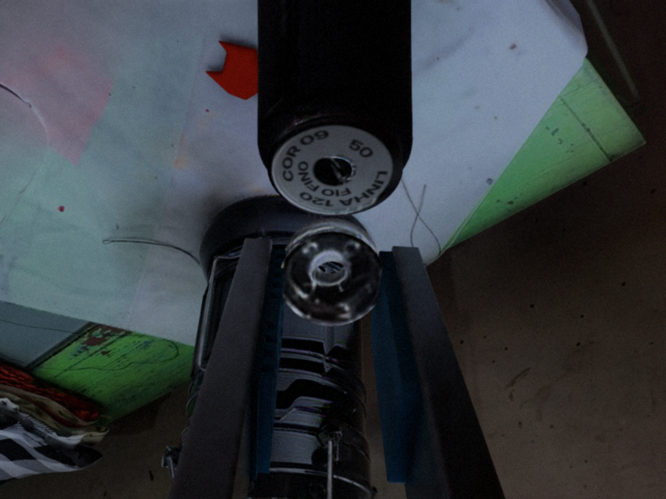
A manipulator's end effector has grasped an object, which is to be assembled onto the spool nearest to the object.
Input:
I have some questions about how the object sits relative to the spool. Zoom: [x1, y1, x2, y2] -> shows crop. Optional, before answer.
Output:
[240, 70, 520, 350]
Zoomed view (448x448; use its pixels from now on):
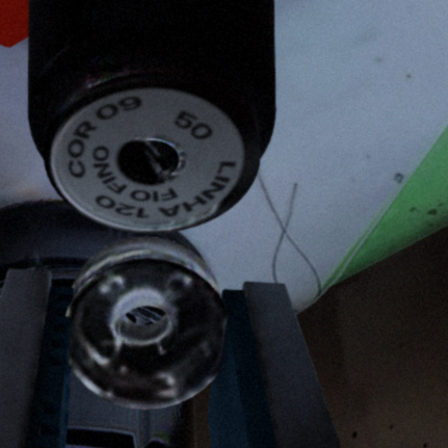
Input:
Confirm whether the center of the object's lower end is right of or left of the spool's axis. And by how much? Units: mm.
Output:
Left, 0.8 mm
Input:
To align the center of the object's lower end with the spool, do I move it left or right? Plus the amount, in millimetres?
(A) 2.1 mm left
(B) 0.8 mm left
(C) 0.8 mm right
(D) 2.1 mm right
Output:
C
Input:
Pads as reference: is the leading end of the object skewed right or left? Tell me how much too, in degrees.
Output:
Left, 1 degree
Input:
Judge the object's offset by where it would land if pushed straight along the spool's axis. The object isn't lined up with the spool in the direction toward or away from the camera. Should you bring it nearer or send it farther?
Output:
Nearer
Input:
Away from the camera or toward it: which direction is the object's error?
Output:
Away from the camera.
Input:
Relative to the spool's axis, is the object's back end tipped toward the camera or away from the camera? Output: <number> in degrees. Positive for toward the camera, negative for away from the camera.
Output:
25
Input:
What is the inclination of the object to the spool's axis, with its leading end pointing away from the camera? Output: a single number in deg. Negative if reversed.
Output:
25
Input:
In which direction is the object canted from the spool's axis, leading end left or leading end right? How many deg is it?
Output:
Left, 2 degrees
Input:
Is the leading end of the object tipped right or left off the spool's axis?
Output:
Left
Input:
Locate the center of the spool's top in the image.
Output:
(152, 160)
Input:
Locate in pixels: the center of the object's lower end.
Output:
(145, 304)
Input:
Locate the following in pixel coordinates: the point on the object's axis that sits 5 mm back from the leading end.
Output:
(145, 321)
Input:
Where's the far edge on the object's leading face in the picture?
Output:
(145, 371)
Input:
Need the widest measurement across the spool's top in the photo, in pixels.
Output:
217 px
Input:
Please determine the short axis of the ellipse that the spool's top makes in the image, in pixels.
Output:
160 px
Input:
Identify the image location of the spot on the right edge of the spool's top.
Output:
(261, 161)
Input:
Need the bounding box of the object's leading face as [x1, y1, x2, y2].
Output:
[69, 235, 220, 370]
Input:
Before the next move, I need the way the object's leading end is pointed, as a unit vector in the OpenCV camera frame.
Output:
[-0.03, -0.42, 0.91]
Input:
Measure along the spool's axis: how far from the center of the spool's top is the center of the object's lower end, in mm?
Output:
20.8 mm
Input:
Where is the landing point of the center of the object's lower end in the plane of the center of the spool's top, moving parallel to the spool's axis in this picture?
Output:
(146, 198)
